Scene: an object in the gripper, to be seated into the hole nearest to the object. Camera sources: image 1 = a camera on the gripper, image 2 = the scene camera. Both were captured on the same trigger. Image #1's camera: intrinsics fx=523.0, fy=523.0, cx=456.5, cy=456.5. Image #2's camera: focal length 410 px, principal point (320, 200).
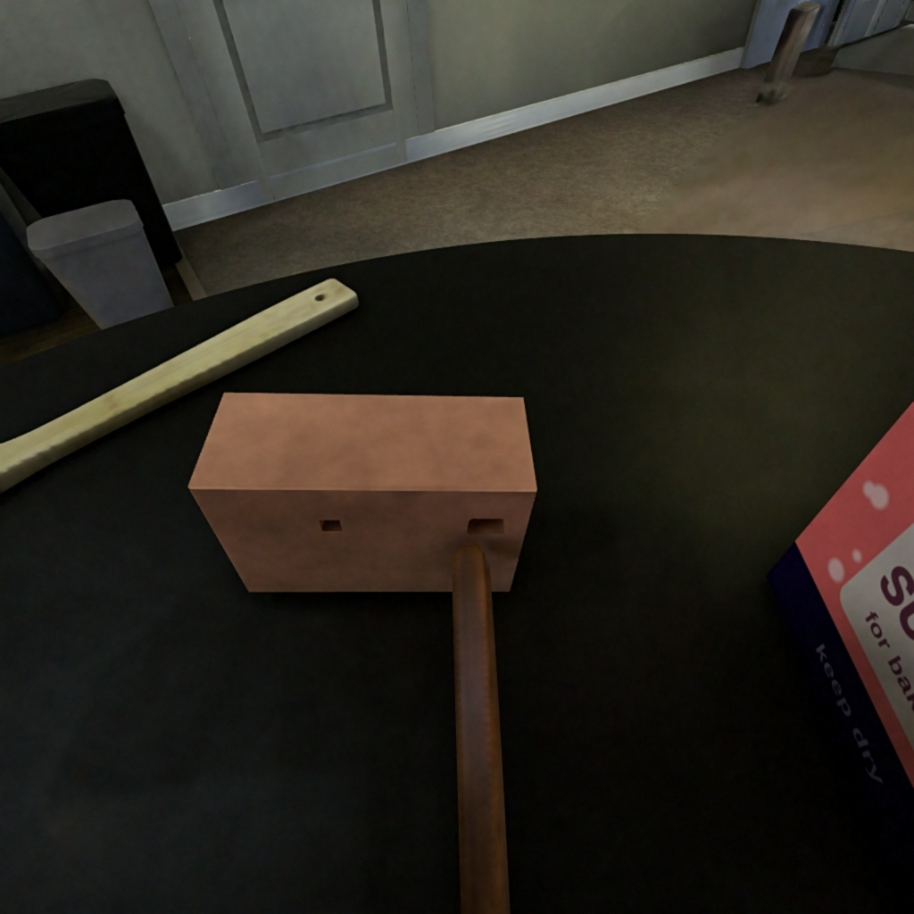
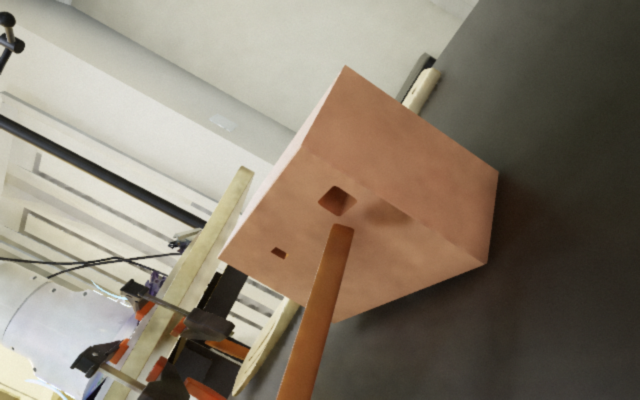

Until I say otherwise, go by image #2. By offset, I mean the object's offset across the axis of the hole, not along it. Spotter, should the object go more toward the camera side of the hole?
Yes
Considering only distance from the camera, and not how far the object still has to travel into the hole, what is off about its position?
It is too far from the camera
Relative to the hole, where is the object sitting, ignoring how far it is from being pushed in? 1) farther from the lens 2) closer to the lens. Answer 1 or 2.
1
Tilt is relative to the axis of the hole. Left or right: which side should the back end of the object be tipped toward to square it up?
Left
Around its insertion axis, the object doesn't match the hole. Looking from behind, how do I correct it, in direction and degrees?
Clockwise by 23°
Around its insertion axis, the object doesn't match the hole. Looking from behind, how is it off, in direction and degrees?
Counter-clockwise by 23°
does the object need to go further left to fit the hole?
yes
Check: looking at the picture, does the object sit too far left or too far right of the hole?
Too far right
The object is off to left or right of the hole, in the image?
Right
